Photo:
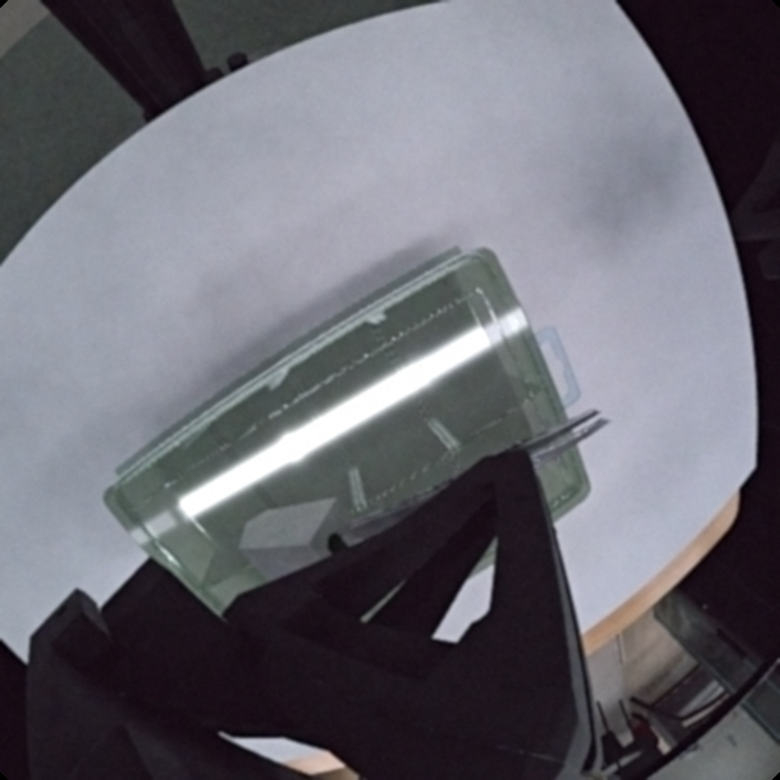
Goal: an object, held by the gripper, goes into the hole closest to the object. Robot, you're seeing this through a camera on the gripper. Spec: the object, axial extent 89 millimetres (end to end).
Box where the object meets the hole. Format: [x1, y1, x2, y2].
[290, 450, 450, 610]
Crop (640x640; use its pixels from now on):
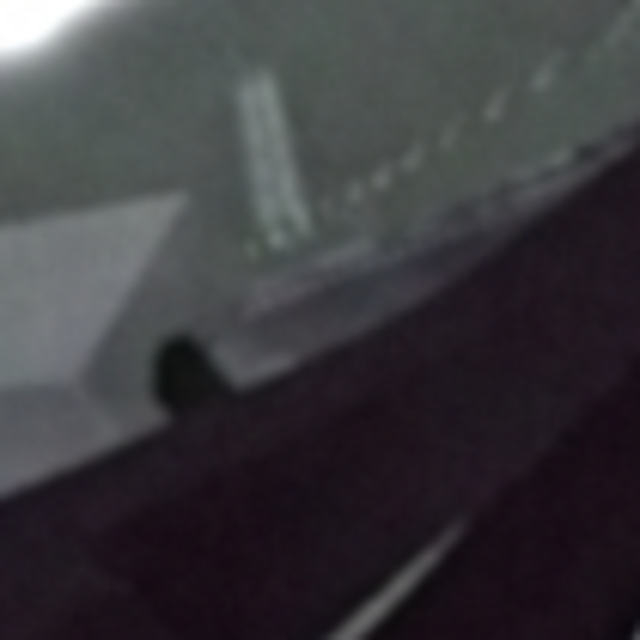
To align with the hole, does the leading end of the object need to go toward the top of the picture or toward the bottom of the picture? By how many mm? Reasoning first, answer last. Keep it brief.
Leading end at [212, 347], hole at [197, 395]
Gap along the axis ≈ 3.1 mm
Pushed straight in, it lands at [184, 351]
Its miss has a component of 45.8 px toward the top of the picture
Scale that way ≈ 12.04 px/mm
Offset = 45.8 / 12.04 = 3.8 mm
Answer: 3.8 mm down
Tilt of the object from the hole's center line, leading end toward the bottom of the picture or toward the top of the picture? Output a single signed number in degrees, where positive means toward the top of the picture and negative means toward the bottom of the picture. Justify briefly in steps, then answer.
Leading end at [212, 347]
20 mm back along its center line: [434, 259]
If it were straight, that would be at [417, 319]
The difference has a component of 59.0 px toward the top of the picture
At about 13.26 px/mm, that's 59.0 / 13.26 = 4.4 mm
Its tail end leans asin(4.4 / 20) = 13° that way, so its leading end points toward the bottom of the picture
Answer: -13
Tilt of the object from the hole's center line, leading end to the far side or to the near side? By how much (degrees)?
15° to the near side
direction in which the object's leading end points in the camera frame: [-0.88, 0.45, 0.17]
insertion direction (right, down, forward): [-0.81, 0.32, 0.49]
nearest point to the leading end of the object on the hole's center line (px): [226, 392]
